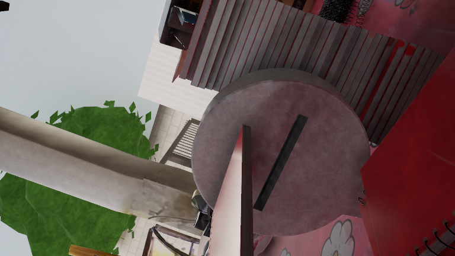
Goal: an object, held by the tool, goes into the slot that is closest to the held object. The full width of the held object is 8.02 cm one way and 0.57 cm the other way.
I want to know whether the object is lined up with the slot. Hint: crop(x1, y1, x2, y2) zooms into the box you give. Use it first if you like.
crop(100, 26, 330, 256)
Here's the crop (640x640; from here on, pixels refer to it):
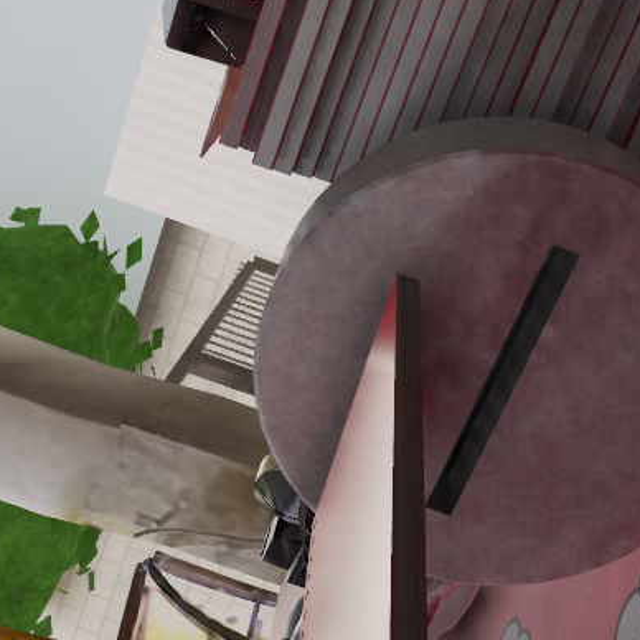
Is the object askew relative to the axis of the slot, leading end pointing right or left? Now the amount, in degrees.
Left, 1°
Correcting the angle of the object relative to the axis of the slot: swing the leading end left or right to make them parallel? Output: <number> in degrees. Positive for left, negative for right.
-1
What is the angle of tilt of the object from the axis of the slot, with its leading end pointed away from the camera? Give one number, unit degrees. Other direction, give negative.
-6
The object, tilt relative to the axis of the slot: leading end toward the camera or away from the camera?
Toward
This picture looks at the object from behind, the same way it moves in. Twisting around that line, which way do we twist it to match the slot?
Clockwise.
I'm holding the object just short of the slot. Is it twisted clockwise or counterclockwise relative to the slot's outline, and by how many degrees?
Counterclockwise, 5 degrees.
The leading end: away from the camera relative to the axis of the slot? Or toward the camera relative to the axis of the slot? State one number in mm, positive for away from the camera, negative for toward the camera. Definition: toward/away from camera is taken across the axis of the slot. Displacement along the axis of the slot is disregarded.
3.1
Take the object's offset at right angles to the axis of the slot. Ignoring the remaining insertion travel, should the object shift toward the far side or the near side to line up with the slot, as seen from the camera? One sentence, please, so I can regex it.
It should shift toward the near side.
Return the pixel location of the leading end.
[362, 409]
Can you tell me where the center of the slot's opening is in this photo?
[498, 388]
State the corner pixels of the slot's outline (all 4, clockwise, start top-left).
[552, 244], [580, 254], [450, 516], [424, 507]
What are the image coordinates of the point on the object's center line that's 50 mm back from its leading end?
[353, 550]
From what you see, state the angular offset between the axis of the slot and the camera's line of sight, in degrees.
29°
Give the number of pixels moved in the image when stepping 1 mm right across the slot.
4.0
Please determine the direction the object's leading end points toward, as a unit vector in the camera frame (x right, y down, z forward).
[0.04, -0.49, 0.87]
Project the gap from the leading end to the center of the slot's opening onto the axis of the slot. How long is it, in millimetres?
6.2 mm
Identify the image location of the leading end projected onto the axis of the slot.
[499, 400]
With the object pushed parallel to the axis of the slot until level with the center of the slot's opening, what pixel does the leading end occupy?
[363, 397]
